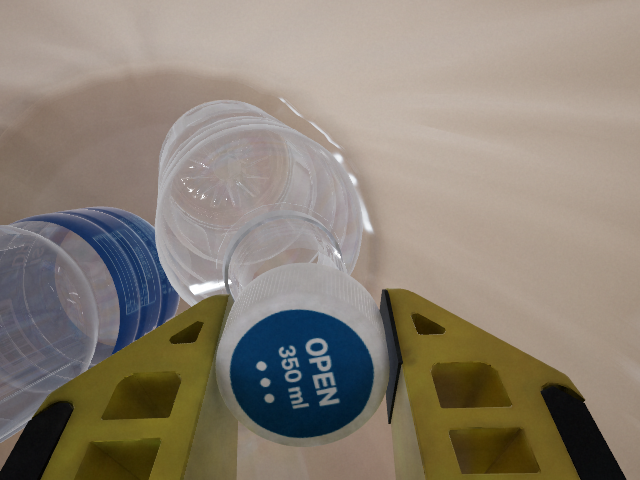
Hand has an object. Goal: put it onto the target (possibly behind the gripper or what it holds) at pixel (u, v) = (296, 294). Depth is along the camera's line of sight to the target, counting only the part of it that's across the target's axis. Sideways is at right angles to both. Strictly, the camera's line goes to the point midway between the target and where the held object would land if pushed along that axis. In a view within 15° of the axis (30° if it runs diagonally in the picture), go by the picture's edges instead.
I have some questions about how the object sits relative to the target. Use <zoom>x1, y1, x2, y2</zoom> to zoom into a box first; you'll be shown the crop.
<zoom>140, 190, 400, 450</zoom>
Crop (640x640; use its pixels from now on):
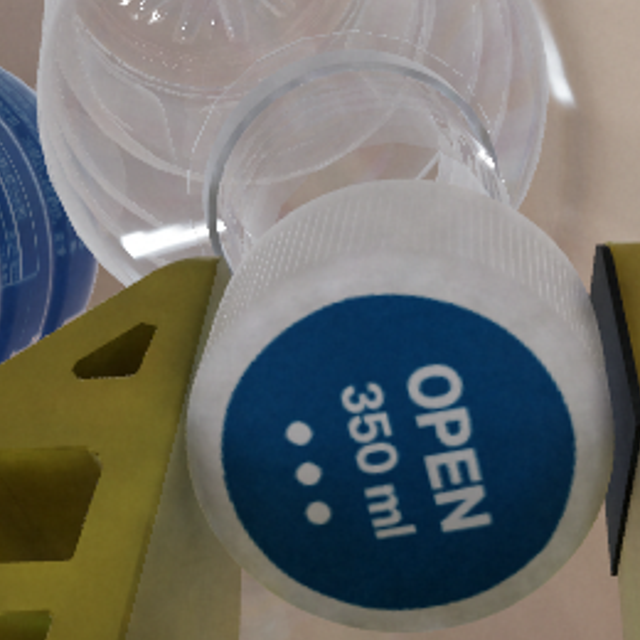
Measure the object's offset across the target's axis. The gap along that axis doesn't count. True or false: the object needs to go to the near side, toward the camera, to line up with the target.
False
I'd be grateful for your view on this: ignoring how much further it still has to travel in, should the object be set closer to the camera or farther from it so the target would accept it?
farther
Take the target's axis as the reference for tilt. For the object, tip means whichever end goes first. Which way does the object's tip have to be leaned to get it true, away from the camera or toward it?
Toward
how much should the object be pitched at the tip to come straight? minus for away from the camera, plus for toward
+8°
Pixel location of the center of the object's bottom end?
(406, 360)
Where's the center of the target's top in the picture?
(386, 257)
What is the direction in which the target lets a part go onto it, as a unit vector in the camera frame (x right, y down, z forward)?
[-0.25, -0.31, 0.92]
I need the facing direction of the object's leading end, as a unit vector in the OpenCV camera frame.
[0.01, -0.29, 0.96]
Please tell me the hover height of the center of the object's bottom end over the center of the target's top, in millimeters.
20.2 mm
